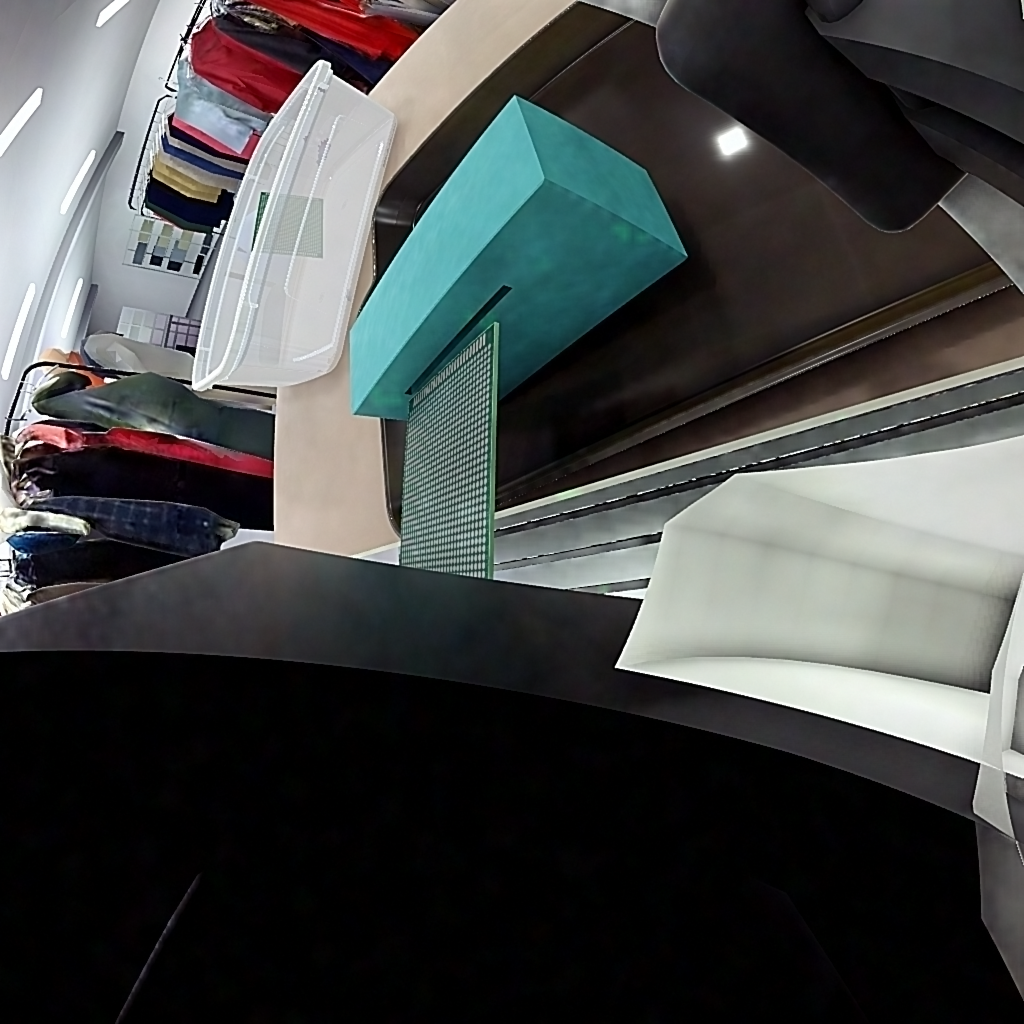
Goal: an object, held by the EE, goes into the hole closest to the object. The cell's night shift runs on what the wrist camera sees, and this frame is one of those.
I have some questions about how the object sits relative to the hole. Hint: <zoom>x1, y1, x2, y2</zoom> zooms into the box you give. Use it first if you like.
<zoom>230, 220, 670, 660</zoom>
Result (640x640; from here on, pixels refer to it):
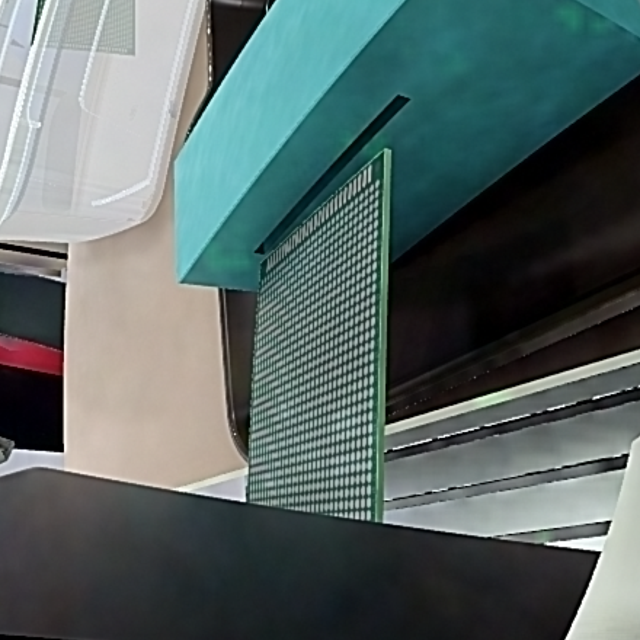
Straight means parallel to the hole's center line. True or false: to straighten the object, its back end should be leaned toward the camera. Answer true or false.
true
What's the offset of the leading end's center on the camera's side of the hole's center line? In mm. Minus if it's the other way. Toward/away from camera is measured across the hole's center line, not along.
-0.5
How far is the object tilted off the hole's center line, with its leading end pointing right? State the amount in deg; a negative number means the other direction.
9
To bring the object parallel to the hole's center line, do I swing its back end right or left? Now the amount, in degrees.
right, 9 degrees
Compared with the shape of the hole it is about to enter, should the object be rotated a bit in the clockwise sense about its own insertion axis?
Yes
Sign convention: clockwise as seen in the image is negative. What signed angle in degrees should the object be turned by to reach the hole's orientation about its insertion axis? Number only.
-4
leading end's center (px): [314, 214]
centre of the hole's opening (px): [320, 185]
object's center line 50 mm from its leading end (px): [305, 393]
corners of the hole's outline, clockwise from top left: [397, 94], [411, 98], [264, 254], [253, 252]
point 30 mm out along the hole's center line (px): [332, 280]
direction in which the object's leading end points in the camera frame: [0.01, -0.99, 0.17]
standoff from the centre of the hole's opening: 9.0 mm
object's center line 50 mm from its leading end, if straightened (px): [337, 387]
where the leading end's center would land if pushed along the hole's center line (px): [311, 187]
